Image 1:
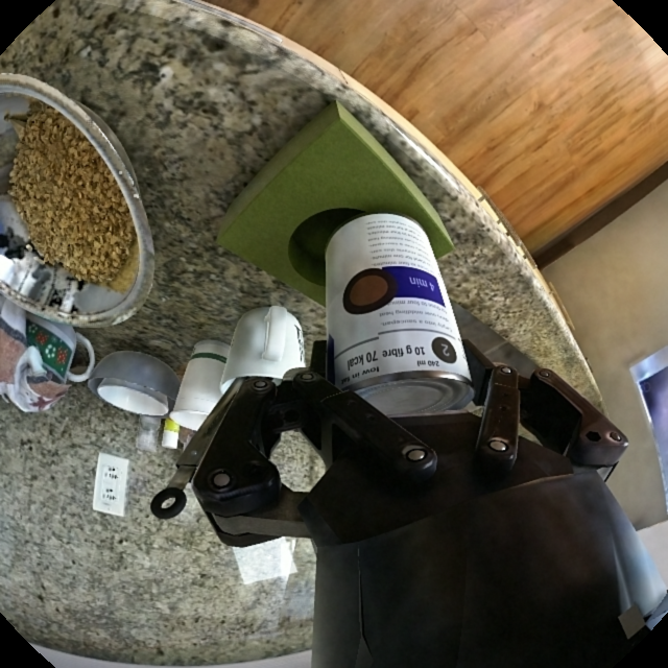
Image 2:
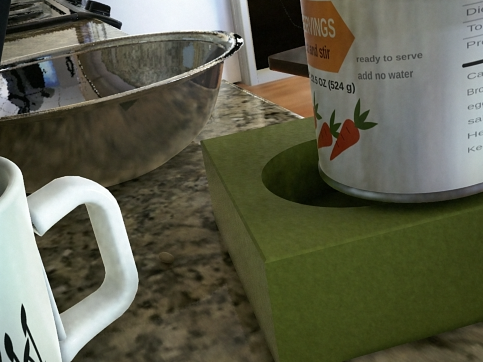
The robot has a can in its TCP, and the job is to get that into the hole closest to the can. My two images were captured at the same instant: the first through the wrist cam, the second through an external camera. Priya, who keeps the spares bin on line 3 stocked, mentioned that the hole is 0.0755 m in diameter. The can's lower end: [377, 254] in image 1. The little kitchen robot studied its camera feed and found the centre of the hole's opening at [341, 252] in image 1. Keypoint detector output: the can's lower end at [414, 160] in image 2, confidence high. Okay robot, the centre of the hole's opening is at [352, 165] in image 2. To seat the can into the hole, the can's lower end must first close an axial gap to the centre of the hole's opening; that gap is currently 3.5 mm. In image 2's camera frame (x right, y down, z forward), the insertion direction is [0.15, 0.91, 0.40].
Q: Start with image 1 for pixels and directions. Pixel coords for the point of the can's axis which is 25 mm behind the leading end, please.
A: [382, 279]
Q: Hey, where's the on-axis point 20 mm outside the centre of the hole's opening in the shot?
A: [343, 272]
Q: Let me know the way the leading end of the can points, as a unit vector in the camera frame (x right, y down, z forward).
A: [-0.02, -0.84, 0.55]
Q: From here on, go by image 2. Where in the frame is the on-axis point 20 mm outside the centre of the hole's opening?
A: [348, 119]
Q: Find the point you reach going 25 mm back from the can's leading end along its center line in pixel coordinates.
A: [411, 98]
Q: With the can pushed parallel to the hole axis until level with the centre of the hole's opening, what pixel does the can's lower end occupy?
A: [415, 168]
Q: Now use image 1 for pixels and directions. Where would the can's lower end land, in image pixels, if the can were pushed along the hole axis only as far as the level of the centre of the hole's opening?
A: [377, 250]
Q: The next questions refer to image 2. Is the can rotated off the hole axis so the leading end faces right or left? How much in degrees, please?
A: 1 degree right
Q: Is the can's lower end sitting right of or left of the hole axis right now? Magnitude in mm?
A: 24 mm right
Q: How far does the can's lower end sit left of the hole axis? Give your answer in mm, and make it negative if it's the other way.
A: -24
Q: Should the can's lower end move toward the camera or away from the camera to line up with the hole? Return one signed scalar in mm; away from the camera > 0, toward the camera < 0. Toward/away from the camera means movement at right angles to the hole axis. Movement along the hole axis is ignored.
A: 7
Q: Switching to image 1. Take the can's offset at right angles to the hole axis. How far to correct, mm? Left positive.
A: 25 mm
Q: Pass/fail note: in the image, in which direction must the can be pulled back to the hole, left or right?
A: Left
